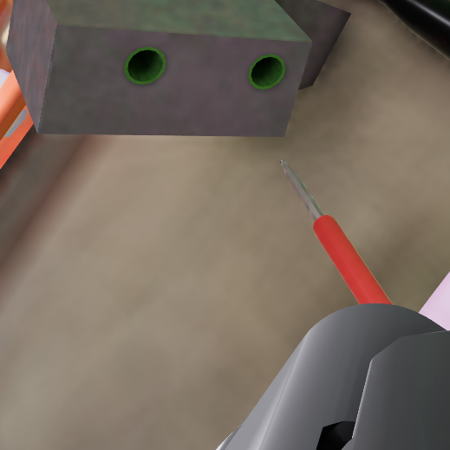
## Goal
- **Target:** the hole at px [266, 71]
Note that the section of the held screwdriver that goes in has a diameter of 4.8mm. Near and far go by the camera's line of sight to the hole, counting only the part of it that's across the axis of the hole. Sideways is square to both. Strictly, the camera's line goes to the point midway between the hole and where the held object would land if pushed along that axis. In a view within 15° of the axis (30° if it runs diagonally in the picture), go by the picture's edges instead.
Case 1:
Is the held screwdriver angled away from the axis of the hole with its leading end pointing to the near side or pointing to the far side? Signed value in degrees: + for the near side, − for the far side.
-2
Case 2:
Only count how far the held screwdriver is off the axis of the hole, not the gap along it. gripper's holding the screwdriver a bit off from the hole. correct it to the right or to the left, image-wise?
to the right
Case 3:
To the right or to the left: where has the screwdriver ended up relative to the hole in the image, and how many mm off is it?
To the left, 8.9 mm
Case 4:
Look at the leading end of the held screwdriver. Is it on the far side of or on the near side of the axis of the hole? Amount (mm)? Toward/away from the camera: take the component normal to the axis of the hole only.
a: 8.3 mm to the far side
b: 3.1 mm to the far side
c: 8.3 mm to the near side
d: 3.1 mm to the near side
a
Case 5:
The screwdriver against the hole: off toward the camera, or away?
away
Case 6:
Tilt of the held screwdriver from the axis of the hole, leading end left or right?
right
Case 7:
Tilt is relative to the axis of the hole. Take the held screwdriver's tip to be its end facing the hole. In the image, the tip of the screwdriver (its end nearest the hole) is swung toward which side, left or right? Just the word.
right
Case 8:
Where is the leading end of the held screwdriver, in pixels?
(282, 161)
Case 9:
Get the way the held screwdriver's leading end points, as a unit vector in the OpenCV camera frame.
[-0.38, -0.49, 0.78]
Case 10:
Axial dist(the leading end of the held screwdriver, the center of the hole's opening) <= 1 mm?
no
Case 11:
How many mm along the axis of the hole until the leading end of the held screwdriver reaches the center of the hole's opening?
16.8 mm
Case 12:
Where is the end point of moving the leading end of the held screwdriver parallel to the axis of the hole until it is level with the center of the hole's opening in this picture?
(252, 120)
